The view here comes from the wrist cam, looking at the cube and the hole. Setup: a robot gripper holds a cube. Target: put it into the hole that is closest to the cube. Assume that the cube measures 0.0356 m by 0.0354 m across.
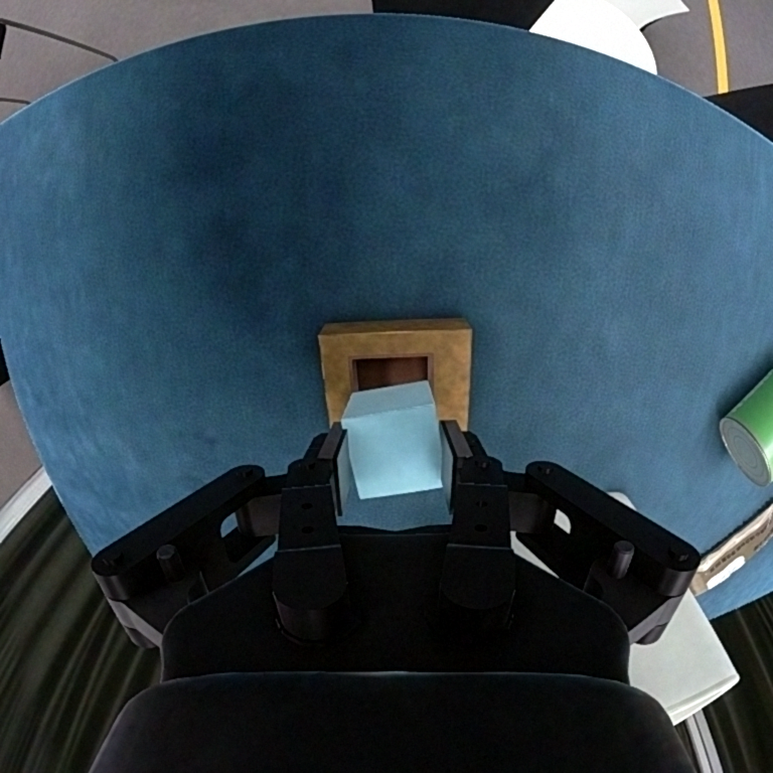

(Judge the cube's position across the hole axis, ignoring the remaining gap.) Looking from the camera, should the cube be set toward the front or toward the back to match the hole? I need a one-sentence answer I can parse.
It should be set toward the front.
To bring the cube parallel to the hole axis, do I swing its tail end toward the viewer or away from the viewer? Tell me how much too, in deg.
Away, 11°
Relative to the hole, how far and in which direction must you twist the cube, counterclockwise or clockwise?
Twist it 8° clockwise.
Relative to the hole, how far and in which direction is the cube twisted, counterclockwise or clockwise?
It's twisted 8° counterclockwise.
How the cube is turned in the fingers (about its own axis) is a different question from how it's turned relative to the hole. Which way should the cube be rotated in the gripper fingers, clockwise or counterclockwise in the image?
Clockwise
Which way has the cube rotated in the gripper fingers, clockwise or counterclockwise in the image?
Counterclockwise
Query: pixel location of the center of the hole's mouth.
(392, 392)
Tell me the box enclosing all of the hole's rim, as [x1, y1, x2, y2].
[351, 356, 430, 426]
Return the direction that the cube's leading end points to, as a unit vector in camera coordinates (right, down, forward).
[0.03, -0.26, 0.97]
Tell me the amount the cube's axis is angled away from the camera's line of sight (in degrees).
20°
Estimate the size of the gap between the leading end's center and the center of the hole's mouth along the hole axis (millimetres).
15 mm
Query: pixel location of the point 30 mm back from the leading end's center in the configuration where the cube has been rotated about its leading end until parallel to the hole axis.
(396, 460)
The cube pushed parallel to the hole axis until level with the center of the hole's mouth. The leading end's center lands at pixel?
(396, 407)
